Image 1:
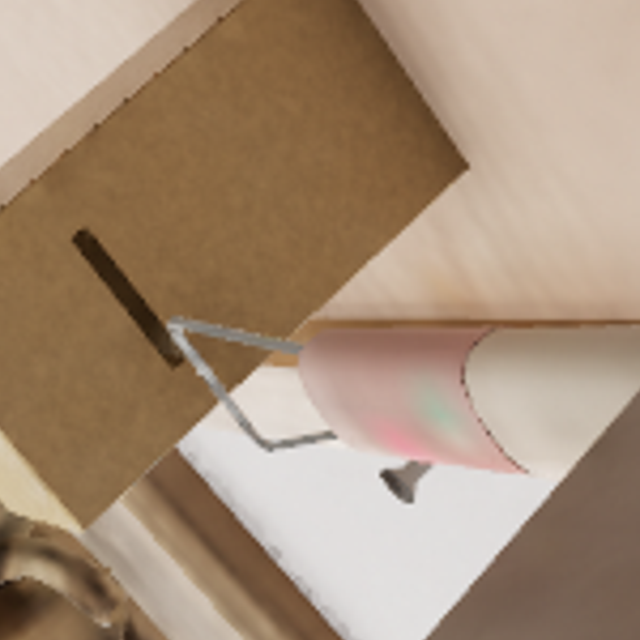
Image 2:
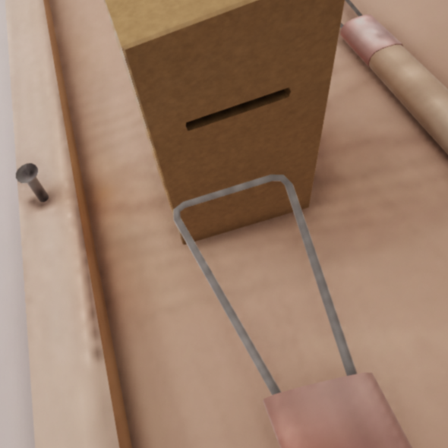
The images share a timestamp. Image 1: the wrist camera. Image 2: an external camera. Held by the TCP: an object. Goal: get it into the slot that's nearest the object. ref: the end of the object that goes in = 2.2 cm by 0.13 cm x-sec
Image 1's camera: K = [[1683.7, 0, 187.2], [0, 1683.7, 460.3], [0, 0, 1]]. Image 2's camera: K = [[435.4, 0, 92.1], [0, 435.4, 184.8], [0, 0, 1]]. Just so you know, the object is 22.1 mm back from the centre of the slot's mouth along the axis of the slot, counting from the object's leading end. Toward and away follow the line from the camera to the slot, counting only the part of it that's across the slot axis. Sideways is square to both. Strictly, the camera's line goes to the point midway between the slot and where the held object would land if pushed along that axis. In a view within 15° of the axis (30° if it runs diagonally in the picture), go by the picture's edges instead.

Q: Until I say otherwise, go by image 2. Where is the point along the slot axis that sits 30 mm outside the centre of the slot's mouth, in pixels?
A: [297, 220]

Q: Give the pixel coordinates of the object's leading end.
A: [225, 188]

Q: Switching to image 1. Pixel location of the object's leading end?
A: [212, 384]

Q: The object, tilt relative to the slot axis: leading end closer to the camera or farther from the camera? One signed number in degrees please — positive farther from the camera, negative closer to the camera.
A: -1

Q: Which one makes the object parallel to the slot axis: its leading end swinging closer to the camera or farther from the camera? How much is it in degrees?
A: Farther, 1°

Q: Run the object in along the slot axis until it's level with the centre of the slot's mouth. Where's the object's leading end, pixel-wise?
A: [147, 379]

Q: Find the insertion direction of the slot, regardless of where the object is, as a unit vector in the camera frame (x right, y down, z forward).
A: [-0.40, -0.07, 0.91]

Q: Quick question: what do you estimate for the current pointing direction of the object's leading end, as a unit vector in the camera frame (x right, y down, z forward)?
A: [-0.41, -0.07, 0.91]

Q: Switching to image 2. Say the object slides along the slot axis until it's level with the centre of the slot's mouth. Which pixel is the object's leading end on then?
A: [190, 109]

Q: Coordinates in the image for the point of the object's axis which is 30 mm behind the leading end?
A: [298, 351]

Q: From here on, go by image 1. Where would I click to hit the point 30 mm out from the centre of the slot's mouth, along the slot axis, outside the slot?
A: [220, 295]

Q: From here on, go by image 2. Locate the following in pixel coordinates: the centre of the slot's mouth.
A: [237, 109]

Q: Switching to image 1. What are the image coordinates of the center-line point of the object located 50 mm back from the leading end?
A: [422, 396]

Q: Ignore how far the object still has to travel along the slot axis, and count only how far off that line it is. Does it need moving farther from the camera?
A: No.

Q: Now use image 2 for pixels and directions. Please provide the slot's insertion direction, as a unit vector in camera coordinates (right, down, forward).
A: [-0.17, -0.78, 0.61]

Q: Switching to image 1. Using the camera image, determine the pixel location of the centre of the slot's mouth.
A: [130, 299]

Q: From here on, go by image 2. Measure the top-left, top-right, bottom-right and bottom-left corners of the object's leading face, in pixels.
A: [172, 203], [280, 169], [280, 173], [173, 206]
